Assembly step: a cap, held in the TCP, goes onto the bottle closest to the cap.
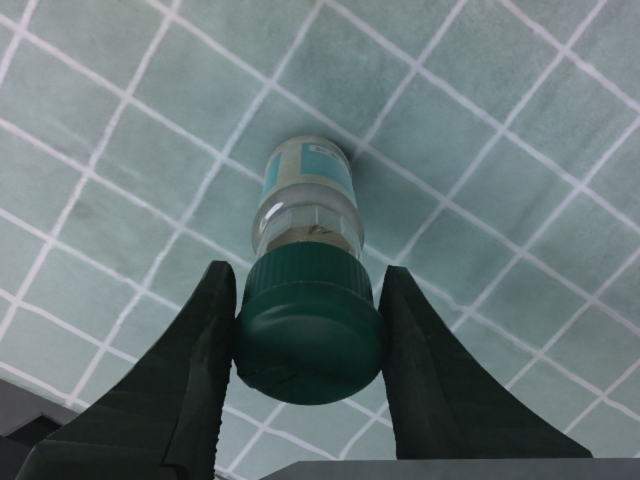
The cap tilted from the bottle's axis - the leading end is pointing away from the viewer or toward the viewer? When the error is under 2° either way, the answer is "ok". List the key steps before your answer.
Leading end at x=308, y=291
20 mm back along its center line: x=306, y=347
If it were straight, that would be at x=308, y=332
The difference has a component of 16.3 px away from the viewer
At about 3.66 px/mm, that's 16.3 / 3.66 = 4.5 mm
Its back end leans asin(4.5 / 20) = 13° that way, so its leading end points toward the viewer
Answer: Toward
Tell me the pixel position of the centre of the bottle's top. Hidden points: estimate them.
x=309, y=271
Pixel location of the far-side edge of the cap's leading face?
x=308, y=335
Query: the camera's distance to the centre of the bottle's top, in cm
15.7 cm
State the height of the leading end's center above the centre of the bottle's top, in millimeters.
11.8
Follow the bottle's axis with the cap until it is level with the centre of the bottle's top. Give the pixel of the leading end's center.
x=308, y=271
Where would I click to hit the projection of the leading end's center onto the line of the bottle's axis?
x=309, y=291
